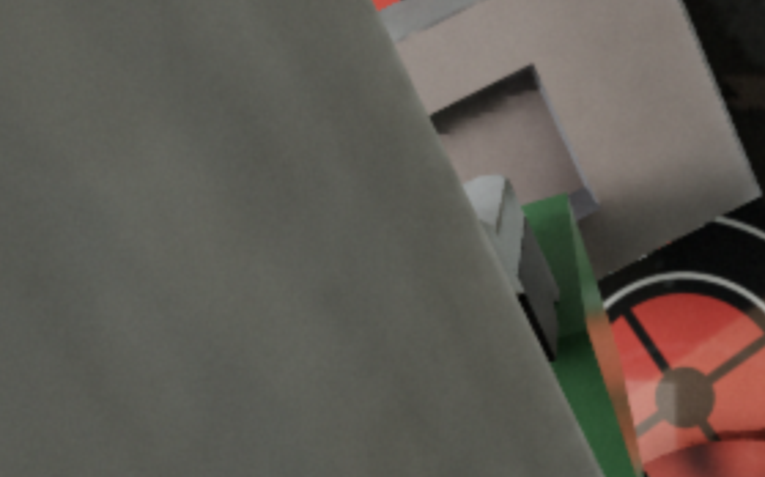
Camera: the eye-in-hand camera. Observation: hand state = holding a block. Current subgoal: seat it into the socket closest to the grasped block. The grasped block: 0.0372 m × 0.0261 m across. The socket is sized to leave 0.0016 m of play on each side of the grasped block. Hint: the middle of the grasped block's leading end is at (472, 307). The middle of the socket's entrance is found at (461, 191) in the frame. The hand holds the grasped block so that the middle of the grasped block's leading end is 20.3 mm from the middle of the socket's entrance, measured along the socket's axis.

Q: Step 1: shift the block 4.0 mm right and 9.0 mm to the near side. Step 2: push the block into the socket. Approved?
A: No. Tilt the block's back end 11 degrees right and 5 degrees to the far side, pivoting on its leading end. Turn it 7 degrees counterclockwise, as seen from its back end. Then make that move, and push it straight in.
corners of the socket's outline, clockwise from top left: (311, 174), (533, 62), (601, 208), (391, 316)
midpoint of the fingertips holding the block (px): (536, 381)
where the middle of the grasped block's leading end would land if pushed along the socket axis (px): (454, 246)
